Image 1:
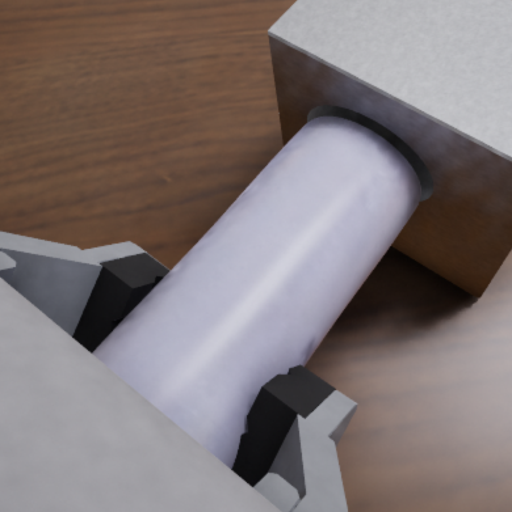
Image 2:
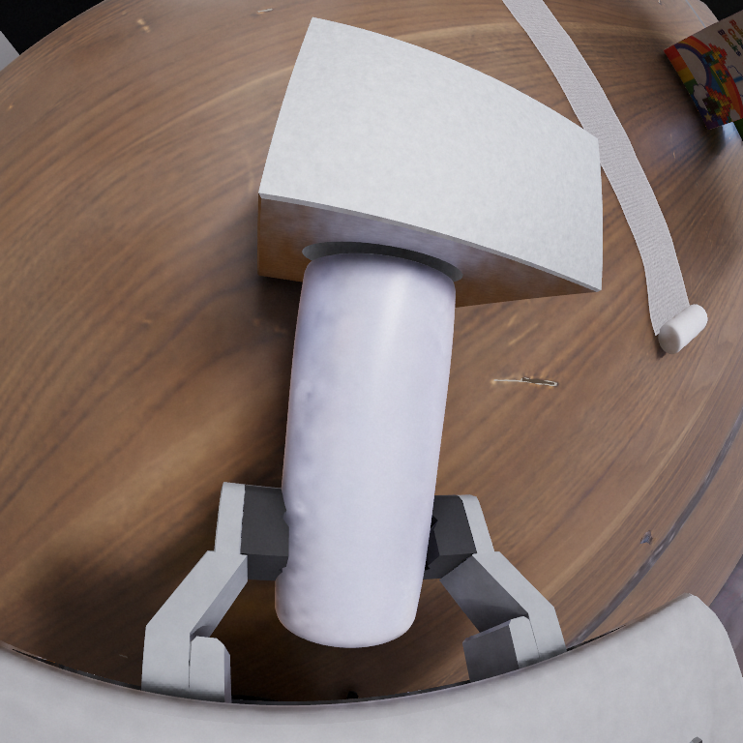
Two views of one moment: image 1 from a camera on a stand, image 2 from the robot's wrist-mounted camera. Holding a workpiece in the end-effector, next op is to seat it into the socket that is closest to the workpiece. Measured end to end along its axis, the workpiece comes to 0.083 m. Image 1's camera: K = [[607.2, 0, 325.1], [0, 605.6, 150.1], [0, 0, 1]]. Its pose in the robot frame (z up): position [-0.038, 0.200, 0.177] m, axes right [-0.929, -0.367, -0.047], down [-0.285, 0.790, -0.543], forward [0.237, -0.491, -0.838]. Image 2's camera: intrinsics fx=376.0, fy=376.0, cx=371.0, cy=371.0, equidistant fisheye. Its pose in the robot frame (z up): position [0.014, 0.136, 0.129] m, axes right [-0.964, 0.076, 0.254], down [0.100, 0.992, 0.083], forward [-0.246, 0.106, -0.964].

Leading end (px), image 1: (362, 162)
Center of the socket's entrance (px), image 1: (367, 155)
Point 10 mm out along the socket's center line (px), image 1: (346, 183)
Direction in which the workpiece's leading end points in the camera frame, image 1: [0.56, -0.65, 0.52]
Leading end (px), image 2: (381, 276)
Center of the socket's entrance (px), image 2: (383, 265)
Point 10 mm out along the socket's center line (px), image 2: (377, 307)
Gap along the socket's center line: 2.7 mm
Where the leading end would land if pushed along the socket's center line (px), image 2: (383, 265)
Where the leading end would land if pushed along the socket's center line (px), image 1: (367, 155)
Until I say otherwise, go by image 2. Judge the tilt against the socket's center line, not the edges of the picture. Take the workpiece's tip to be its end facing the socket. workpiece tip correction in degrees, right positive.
2
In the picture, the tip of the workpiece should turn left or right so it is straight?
right
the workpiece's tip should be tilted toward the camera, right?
yes
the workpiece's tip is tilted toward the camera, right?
no
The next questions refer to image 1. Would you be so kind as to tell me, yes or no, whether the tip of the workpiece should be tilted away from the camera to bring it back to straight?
No
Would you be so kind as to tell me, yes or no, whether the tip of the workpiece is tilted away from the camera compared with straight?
Yes
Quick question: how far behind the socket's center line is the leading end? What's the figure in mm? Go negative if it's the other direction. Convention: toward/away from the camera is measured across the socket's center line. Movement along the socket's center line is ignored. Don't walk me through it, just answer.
0.1
